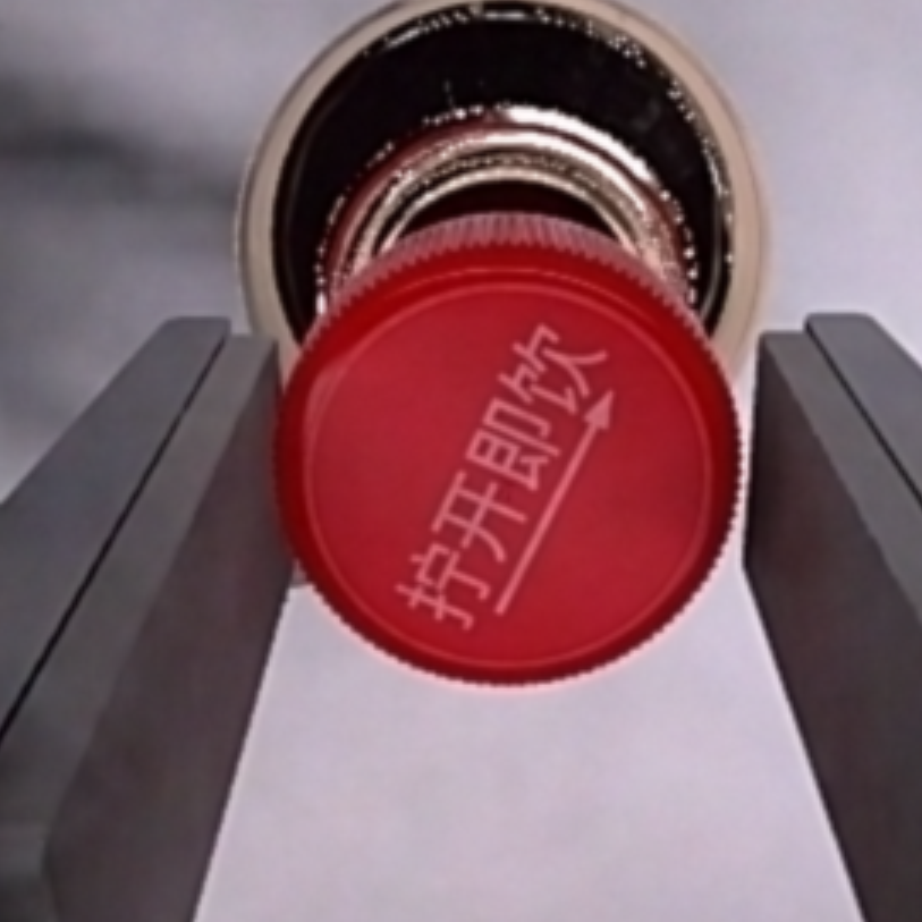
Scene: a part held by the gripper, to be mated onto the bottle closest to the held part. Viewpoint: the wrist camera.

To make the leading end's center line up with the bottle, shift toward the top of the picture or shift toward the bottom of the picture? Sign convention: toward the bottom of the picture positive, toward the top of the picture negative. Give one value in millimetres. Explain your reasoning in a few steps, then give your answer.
Leading end at [505, 424], bottle at [508, 328]
Gap along the axis ≈ 5.6 mm
Pushed straight on, it lands at [505, 408]
Its miss has a component of 79.9 px toward the bottom of the picture
Scale that way ≈ 13.35 px/mm
Offset = 79.9 / 13.35 = 6.0 mm
Answer: -6.0
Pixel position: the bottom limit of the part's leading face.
[505, 619]
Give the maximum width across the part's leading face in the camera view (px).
424
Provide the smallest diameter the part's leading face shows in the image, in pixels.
404
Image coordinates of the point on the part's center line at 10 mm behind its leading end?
[507, 470]
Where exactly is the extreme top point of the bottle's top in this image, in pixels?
[508, 152]
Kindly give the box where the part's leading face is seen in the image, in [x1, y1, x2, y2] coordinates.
[293, 211, 718, 619]
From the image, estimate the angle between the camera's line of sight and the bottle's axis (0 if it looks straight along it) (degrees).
8
